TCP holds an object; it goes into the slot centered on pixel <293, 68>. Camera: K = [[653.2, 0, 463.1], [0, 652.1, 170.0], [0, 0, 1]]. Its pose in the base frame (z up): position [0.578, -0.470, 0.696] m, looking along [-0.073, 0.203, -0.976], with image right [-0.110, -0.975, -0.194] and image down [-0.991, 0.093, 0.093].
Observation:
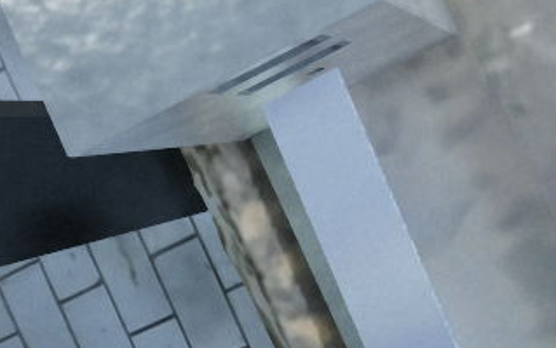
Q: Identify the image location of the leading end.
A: (298, 87)
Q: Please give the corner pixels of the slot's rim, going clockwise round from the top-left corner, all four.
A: (243, 90), (334, 44), (343, 46), (255, 91)
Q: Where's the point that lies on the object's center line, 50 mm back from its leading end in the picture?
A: (392, 305)
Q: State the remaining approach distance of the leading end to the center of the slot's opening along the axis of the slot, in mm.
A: 5.6 mm
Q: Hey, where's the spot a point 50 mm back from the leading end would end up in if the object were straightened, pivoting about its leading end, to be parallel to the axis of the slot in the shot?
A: (394, 304)
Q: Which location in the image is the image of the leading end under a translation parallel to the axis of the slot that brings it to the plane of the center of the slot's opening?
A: (287, 62)
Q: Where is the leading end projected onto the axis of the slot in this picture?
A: (303, 92)
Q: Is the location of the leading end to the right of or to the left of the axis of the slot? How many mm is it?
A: left, 0.6 mm
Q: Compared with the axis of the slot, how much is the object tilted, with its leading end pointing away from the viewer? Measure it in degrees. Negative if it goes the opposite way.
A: 1
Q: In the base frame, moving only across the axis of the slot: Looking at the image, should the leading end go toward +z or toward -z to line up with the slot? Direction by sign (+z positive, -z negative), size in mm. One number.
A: -6.5
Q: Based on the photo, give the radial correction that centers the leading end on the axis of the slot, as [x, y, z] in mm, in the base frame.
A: [-0.6, 2.0, -6.5]
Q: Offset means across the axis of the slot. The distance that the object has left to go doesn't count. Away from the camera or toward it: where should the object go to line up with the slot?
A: Away from it
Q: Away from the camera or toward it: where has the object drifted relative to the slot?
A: Toward it
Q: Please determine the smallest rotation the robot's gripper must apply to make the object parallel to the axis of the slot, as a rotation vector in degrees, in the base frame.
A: [0, -1, 0]
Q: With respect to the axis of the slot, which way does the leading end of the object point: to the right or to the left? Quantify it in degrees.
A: right, 1°
